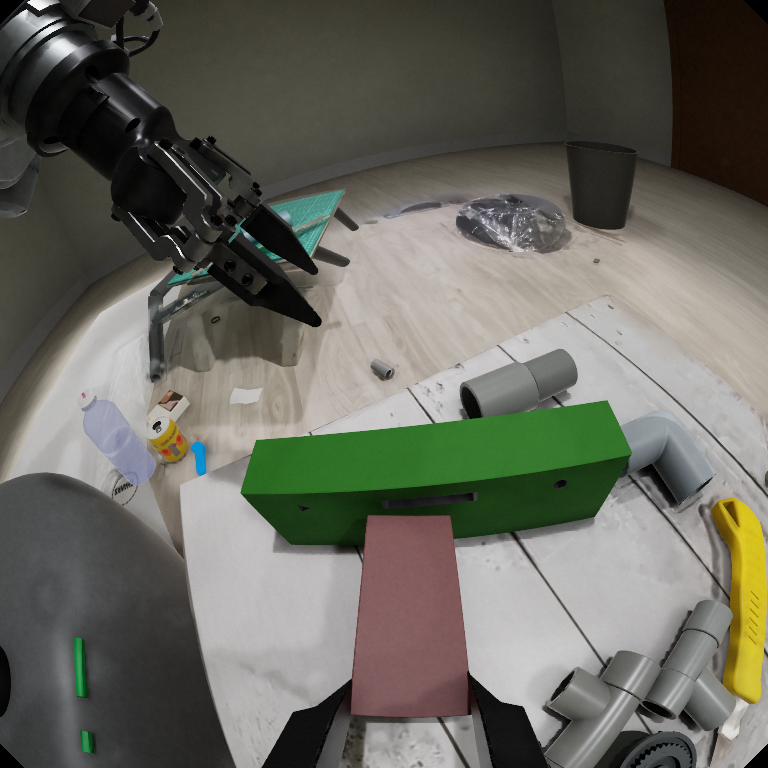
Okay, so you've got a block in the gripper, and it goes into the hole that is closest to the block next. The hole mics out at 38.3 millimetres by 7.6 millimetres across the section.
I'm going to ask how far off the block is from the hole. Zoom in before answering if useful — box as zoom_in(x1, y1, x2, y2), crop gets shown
zoom_in(290, 380, 670, 760)
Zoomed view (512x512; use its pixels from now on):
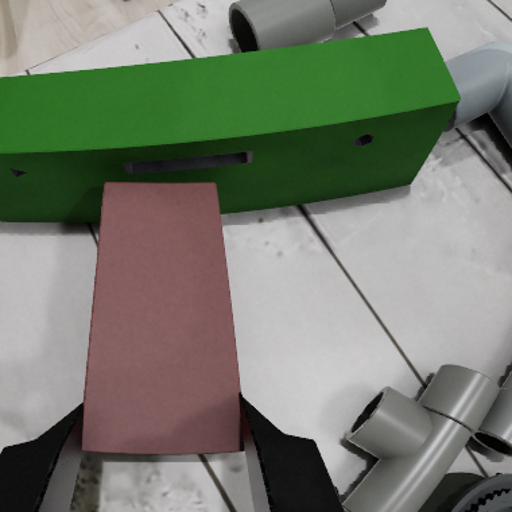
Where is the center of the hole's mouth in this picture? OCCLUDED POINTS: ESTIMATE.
(188, 163)
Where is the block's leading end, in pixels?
(159, 187)
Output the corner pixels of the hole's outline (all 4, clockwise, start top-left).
(127, 162), (247, 151), (247, 162), (131, 173)
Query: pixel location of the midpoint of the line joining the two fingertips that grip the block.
(163, 403)
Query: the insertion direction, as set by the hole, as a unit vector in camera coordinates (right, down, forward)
[0.03, -0.69, 0.73]
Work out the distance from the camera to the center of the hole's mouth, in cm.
16.0 cm
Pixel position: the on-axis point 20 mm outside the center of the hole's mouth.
(190, 220)
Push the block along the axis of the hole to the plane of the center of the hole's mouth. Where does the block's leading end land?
(159, 171)
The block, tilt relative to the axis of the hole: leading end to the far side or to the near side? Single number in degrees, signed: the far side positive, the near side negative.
+5
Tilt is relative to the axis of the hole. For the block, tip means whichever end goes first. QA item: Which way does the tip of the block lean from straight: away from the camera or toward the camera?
The tip leans 5° away from the camera.
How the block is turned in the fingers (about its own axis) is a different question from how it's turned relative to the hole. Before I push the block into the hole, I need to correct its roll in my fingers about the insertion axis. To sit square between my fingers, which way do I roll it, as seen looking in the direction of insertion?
Counterclockwise
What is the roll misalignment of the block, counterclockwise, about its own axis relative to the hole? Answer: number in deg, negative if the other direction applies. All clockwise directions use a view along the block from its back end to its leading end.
-12
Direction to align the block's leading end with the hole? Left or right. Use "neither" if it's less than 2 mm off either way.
Right
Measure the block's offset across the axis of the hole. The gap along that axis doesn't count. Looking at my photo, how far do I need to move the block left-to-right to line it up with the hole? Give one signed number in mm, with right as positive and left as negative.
+9.3 mm
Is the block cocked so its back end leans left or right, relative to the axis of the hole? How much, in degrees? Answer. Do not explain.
Right, 1°
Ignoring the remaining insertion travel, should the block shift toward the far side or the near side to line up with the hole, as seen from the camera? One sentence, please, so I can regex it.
It should shift toward the near side.
